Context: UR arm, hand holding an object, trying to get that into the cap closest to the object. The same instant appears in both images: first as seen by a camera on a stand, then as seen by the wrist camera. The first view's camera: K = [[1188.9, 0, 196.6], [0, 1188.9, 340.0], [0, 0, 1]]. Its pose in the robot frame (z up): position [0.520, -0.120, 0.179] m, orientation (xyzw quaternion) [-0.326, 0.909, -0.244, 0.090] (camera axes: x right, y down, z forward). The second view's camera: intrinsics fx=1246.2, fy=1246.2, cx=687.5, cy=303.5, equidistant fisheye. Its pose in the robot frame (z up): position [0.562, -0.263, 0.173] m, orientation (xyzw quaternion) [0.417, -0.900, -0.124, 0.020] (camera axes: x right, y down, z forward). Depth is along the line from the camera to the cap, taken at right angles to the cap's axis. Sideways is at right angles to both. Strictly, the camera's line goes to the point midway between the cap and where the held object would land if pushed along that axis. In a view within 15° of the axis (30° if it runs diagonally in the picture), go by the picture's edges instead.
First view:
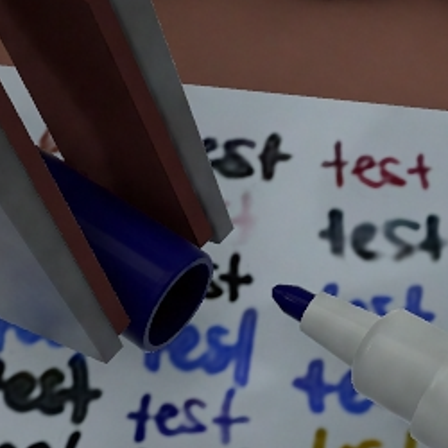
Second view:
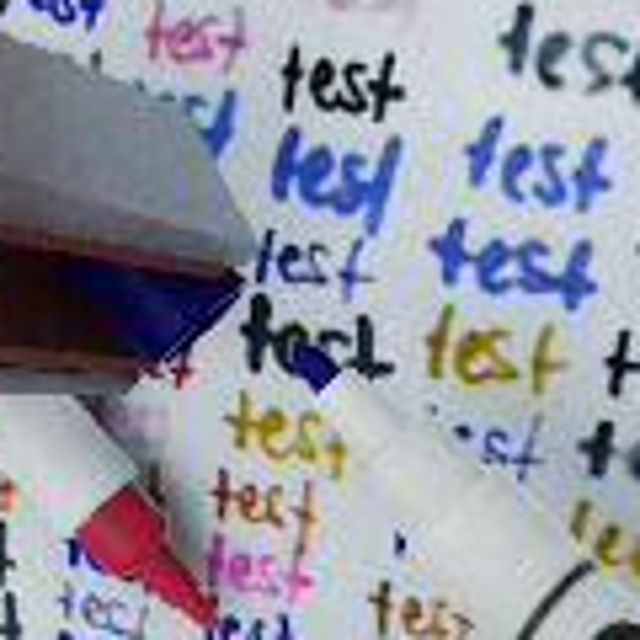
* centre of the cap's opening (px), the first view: [179, 305]
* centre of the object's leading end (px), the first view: [271, 288]
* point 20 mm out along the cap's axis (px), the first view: [295, 383]
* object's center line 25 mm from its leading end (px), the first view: [427, 377]
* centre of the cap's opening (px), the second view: [203, 327]
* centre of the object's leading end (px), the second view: [292, 341]
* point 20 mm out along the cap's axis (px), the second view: [313, 447]
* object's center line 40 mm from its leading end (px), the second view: [526, 584]
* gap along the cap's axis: 9.2 mm
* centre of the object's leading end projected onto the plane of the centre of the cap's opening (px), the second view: [241, 284]
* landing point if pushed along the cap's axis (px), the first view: [219, 253]
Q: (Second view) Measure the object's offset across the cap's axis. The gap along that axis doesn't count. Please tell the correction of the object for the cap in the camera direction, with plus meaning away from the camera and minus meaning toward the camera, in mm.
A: +6.2 mm
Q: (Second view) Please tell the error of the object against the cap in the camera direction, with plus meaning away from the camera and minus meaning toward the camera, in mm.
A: -6.2 mm
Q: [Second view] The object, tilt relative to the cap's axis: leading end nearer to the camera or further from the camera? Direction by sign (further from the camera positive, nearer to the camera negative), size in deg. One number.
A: 4
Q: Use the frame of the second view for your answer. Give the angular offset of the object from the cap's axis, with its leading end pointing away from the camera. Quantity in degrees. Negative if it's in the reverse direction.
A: 4
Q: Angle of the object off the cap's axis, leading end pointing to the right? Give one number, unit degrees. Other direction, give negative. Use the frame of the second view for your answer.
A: 0
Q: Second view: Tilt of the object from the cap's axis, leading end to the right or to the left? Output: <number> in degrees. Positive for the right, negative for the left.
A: 0
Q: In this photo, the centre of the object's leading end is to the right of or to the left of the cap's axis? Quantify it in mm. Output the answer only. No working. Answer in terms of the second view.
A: right, 6.9 mm
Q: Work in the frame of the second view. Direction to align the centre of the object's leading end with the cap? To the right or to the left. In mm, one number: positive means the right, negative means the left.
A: -6.9
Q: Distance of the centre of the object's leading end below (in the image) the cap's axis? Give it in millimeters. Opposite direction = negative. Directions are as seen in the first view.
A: -9.1
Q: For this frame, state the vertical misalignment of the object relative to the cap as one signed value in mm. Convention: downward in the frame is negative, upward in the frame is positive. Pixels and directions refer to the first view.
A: +9.1 mm
